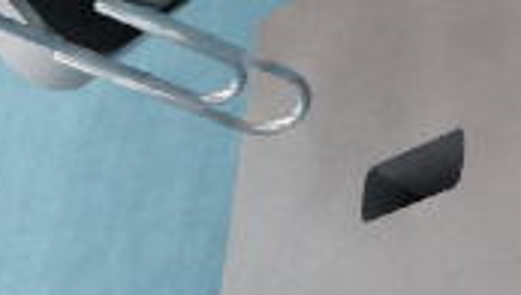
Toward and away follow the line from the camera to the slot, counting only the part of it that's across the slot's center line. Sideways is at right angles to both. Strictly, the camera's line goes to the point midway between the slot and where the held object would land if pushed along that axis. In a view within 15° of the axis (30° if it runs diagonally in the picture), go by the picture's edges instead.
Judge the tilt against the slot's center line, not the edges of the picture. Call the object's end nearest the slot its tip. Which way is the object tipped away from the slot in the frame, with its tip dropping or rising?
rising
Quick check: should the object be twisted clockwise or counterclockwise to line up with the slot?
clockwise
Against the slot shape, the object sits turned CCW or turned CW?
CCW
